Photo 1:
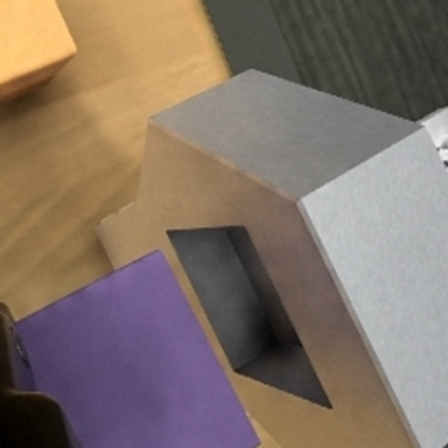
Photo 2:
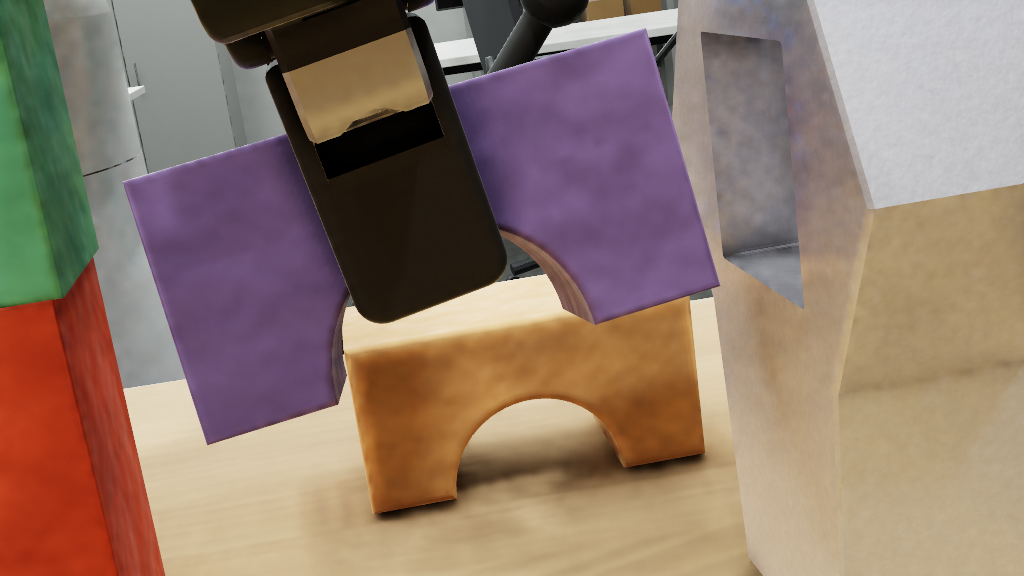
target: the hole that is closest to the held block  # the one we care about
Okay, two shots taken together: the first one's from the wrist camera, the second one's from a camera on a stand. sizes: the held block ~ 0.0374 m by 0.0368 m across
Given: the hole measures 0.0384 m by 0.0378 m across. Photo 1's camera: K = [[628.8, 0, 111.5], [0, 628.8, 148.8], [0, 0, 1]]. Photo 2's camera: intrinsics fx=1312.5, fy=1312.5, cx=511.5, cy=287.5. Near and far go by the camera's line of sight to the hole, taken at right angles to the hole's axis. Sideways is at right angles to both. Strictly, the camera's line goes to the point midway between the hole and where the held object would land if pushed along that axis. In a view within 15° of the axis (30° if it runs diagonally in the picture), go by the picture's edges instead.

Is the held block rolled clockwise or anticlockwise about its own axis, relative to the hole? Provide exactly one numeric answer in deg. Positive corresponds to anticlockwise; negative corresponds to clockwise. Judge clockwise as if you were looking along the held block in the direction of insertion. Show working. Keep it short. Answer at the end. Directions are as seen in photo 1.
Across its leading end, its midline runs from (144,257) to (231,426)
Matched to the hole, that would run from (147,257) to (225,422)
So it's rolled about 11° anticlockwise
So: 11
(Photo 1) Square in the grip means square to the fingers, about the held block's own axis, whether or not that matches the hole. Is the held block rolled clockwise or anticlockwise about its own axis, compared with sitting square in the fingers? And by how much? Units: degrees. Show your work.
Across its leading end, its midline runs from (144,257) to (231,426)
Square in the fingers, that would run from (148,257) to (223,420)
So it's rolled about 14° anticlockwise
So: Anticlockwise, 14°
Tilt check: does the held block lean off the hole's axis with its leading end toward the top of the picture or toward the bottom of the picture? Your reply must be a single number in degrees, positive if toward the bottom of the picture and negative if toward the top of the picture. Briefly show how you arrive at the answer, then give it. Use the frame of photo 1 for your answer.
Leading end at (186,339)
20 mm back along its center line: (98,388)
If it were straight, that would be at (102,393)
The difference has a component of 5.9 px toward the top of the picture
At about 5.44 px/mm, that's 5.9 / 5.44 = 1.1 mm
Its back end leans asin(1.1 / 20) = 3° that way, so its leading end points toward the bottom of the picture
So: 3
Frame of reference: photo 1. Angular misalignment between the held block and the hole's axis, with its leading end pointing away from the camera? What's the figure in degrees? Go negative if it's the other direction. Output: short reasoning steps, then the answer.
If it were straight, the held block would be seen about 73° from end-on
It's seen about 80° from end-on
Its back end leans 80 - 73 = 7° further from the camera, so its leading end points nearer to the camera
So: -7
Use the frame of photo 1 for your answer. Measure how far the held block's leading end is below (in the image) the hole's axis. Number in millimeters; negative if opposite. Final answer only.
-0.2
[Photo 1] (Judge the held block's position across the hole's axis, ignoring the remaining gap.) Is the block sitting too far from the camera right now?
No
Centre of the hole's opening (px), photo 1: (238,308)
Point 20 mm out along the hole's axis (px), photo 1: (160,357)
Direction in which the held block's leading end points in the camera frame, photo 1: [0.89, -0.42, 0.21]
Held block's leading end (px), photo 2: (658,163)
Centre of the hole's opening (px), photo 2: (748,161)
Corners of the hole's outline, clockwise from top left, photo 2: (700,31), (781,41), (804,310), (723,257)
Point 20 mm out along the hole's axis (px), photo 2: (622,182)
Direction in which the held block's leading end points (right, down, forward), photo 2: [0.95, -0.29, 0.07]
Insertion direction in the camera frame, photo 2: [0.98, -0.17, 0.12]
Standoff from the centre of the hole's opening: 14.0 mm
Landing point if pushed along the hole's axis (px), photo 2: (745,149)
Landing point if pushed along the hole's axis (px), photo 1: (240,305)
